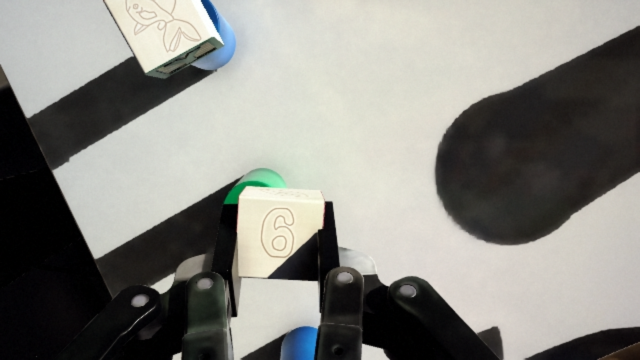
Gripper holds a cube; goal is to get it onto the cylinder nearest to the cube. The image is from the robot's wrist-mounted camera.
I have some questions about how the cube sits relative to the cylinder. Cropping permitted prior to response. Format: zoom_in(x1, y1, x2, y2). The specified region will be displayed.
zoom_in(190, 70, 420, 300)
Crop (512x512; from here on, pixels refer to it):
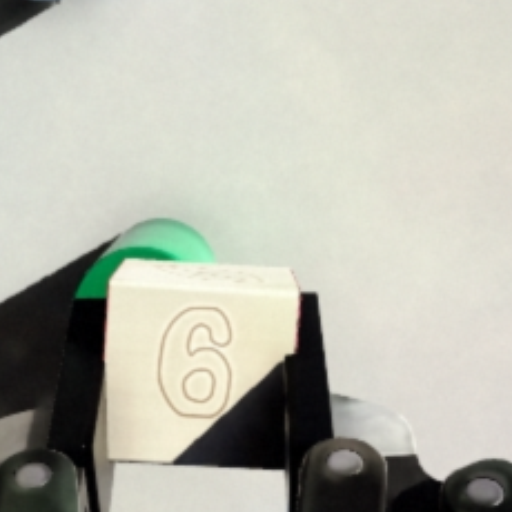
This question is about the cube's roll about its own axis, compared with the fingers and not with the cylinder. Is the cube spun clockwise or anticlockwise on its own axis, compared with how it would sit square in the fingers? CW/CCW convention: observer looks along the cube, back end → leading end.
clockwise
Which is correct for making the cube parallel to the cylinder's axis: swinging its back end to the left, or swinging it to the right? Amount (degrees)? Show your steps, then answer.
Leading end at (203, 341)
30 mm back along its center line: (198, 378)
If it were straight, that would be at (195, 383)
The difference has a component of 2.4 px to the right
At about 6.33 px/mm, that's 2.4 / 6.33 = 0.4 mm
Its back end leans asin(0.4 / 30) = 1° that way, so its leading end points to the left
Answer: left, 1°
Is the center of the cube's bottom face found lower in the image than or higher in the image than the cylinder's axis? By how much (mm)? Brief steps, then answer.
Leading end at (203, 341), cylinder at (139, 318)
Gap along the axis ≈ 22.1 mm
Pushed straight on, it lands at (207, 317)
Its miss has a component of 0.3 px toward the top of the picture
Scale that way ≈ 4.83 px/mm
Offset = 0.3 / 4.83 = 0.1 mm
Answer: higher, 0.1 mm
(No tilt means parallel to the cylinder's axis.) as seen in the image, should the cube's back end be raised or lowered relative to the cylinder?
it should be lowered.
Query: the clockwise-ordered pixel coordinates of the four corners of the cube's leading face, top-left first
(123, 257), (291, 267), (280, 423), (115, 415)
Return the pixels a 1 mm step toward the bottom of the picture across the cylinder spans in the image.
4.8
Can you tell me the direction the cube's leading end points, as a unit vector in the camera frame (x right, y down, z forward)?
[-0.05, -0.11, 0.99]
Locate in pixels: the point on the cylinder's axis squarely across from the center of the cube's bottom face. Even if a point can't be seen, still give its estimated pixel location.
(128, 342)
